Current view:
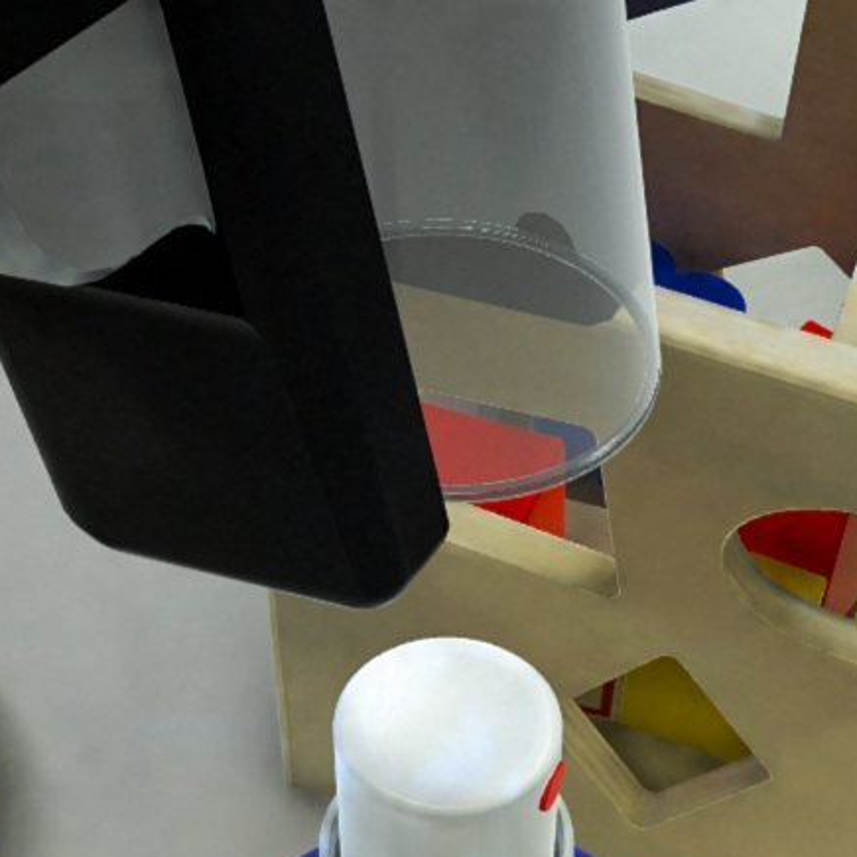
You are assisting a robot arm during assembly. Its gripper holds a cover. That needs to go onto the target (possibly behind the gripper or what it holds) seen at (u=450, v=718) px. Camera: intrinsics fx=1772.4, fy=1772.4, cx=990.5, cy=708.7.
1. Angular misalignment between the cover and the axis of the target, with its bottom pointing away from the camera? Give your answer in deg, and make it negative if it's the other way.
-1
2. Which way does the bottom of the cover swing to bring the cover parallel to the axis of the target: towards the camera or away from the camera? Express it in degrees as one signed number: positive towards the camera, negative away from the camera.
-1
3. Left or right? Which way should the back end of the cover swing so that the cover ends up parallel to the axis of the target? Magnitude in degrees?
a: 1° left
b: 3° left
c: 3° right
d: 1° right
c
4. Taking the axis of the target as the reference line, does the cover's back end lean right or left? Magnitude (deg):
left, 3°
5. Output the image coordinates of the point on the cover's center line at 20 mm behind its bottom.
(436, 76)
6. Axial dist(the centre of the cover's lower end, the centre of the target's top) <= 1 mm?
no
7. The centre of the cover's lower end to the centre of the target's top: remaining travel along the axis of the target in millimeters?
38.6 mm
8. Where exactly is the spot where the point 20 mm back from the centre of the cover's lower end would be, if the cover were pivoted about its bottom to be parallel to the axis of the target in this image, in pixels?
(458, 84)
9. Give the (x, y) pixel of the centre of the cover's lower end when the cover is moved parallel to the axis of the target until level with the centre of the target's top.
(445, 719)
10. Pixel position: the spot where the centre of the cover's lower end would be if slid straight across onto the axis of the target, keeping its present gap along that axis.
(459, 357)
